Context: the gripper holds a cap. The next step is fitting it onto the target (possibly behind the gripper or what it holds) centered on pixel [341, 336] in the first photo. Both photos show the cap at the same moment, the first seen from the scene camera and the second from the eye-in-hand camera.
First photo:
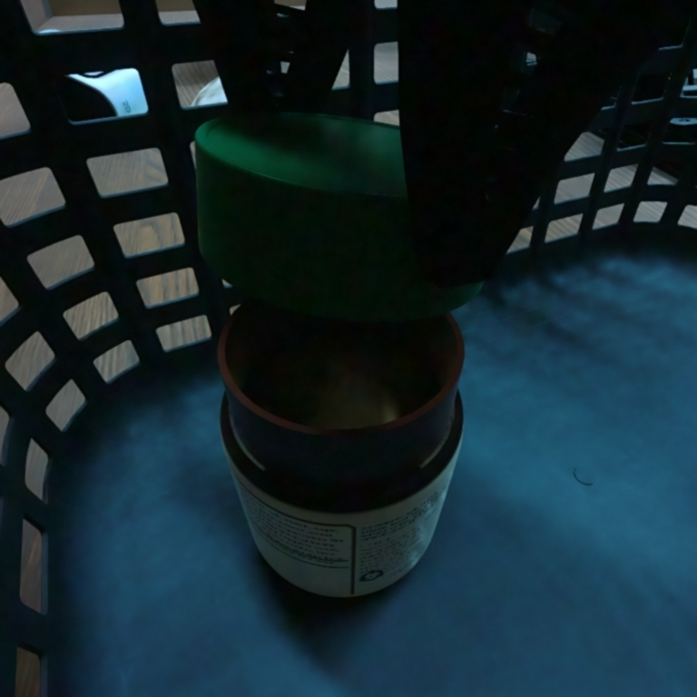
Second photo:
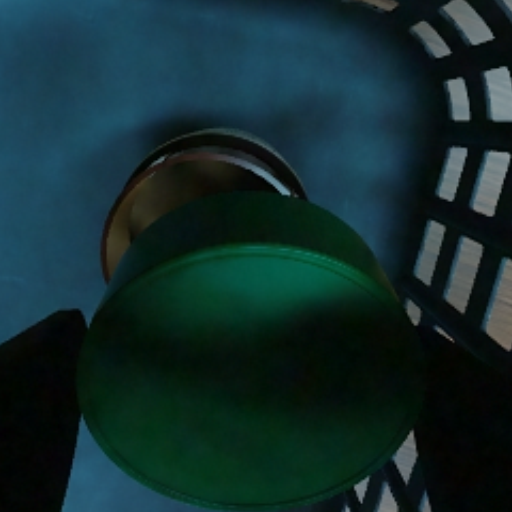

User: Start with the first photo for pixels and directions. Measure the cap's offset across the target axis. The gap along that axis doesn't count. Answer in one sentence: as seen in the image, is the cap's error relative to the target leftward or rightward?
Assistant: Its error is rightward.
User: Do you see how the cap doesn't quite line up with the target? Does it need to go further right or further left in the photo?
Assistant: It needs to go further left.
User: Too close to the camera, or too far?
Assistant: Too far.
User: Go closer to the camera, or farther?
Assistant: Closer.
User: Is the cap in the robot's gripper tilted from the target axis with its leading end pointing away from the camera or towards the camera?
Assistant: towards
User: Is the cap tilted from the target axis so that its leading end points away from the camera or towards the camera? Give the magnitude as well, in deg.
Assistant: towards, 7 degrees
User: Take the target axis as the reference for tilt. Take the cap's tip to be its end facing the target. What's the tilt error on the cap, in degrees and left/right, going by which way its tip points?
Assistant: 7° left
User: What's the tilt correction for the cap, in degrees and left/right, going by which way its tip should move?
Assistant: 7° right
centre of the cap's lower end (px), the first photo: [344, 246]
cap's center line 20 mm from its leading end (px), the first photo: [356, 160]
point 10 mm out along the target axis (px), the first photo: [341, 303]
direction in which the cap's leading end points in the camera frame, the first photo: [-0.13, 0.80, 0.58]
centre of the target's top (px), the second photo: [206, 259]
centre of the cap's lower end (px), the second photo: [247, 321]
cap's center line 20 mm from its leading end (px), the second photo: [250, 387]
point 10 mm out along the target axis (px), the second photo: [201, 273]
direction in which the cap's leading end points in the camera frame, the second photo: [0.00, -0.36, 0.93]
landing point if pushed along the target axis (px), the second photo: [247, 293]
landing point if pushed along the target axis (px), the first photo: [345, 298]
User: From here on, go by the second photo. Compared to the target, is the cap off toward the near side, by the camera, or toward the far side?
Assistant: Toward the far side, 8.1 mm.
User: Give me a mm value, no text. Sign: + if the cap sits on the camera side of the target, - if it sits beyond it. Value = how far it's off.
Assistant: -8.1
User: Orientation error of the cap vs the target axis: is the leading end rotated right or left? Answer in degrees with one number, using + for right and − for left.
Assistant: -3
